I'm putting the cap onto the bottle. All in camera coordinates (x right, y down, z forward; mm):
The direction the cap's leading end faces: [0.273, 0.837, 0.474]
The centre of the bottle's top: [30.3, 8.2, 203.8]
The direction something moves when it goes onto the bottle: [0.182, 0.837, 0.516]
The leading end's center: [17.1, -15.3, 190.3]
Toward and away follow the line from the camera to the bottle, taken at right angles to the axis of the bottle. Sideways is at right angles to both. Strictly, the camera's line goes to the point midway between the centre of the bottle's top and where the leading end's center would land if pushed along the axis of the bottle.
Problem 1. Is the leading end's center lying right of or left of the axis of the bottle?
left
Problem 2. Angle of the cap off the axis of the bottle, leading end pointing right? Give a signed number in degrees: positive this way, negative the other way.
5
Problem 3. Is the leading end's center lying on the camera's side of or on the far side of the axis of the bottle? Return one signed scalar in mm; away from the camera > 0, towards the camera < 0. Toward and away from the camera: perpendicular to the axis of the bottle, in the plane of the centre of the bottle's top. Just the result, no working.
0.6
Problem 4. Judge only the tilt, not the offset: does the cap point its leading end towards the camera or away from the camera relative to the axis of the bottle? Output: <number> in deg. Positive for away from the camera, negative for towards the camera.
-2
